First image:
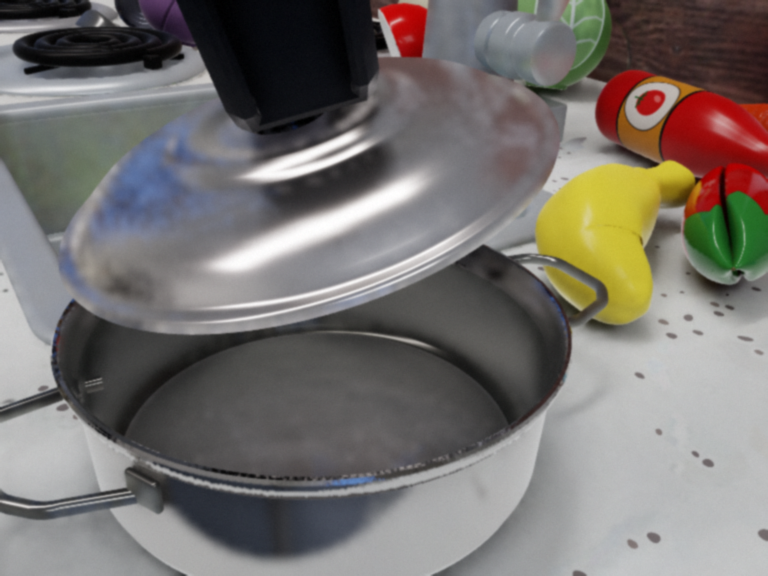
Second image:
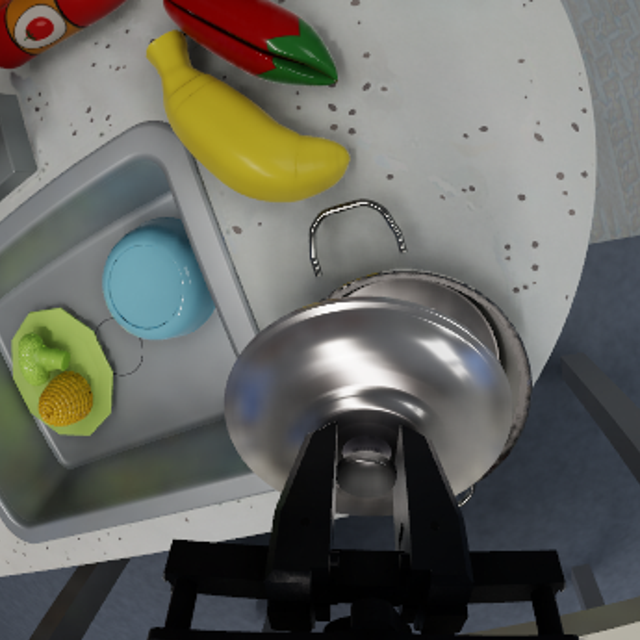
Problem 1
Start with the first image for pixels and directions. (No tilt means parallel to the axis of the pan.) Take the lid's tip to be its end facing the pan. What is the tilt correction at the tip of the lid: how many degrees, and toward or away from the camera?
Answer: 5° toward the camera

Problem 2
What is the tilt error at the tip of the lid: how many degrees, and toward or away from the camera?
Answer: 5° away from the camera

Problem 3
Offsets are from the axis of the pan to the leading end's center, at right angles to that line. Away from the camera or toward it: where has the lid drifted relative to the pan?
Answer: Away from it

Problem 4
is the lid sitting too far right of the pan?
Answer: no

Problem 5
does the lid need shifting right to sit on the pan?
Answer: yes

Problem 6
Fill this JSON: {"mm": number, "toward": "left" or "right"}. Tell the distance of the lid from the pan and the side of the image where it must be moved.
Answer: {"mm": 2, "toward": "right"}

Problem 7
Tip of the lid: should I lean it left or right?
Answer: Left.
